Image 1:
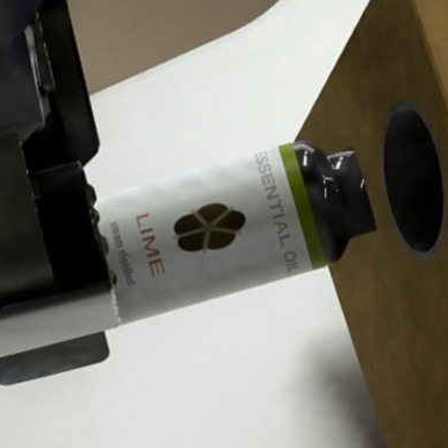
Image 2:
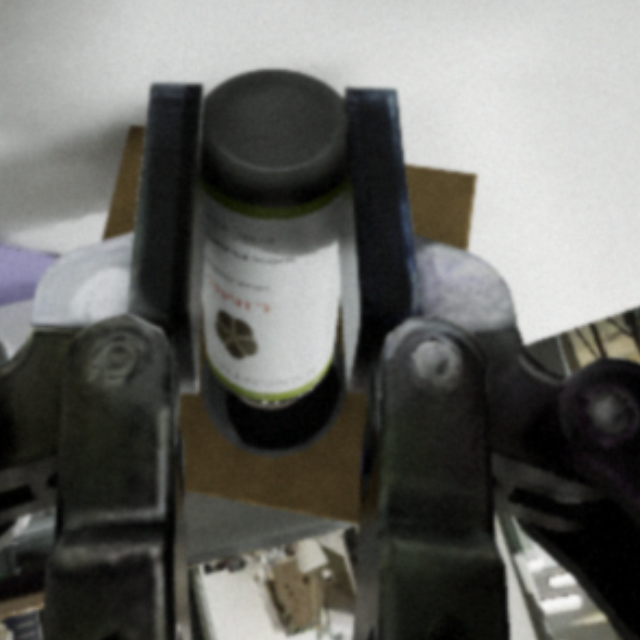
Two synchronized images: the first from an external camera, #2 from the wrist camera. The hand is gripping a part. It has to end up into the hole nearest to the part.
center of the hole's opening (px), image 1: [413, 179]
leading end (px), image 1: [365, 188]
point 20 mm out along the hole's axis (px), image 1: [312, 194]
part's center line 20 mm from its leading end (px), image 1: [260, 218]
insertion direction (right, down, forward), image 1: [0.93, -0.12, 0.35]
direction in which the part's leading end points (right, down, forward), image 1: [0.96, -0.27, 0.00]
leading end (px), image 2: [269, 371]
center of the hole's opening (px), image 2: [273, 381]
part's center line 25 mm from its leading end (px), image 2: [270, 299]
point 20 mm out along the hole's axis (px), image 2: [263, 366]
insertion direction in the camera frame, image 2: [0.08, 0.33, 0.94]
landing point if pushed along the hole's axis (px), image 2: [273, 377]
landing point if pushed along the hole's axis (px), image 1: [412, 181]
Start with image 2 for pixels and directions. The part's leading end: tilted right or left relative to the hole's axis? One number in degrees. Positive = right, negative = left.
-5
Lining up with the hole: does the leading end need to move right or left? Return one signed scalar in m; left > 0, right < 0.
0.0000
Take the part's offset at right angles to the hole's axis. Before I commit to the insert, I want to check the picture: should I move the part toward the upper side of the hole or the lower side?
Move it toward the lower side in the picture.
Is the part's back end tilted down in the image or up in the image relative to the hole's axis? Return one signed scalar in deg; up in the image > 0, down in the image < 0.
21
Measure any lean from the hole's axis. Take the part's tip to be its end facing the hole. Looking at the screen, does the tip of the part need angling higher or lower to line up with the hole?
Higher
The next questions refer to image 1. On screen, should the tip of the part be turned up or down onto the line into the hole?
down
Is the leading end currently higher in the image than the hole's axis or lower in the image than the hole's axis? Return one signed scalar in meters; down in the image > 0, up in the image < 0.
0.0003
